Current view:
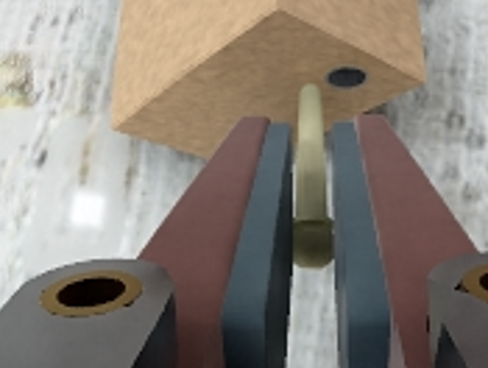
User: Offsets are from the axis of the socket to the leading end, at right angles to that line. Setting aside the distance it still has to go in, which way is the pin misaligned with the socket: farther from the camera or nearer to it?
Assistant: Farther
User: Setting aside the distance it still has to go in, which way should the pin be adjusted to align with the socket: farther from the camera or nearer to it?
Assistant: Nearer
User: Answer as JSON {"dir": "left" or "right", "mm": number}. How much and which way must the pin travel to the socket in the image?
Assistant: {"dir": "right", "mm": 5.7}
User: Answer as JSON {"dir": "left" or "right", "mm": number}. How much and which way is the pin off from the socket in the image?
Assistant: {"dir": "left", "mm": 5.7}
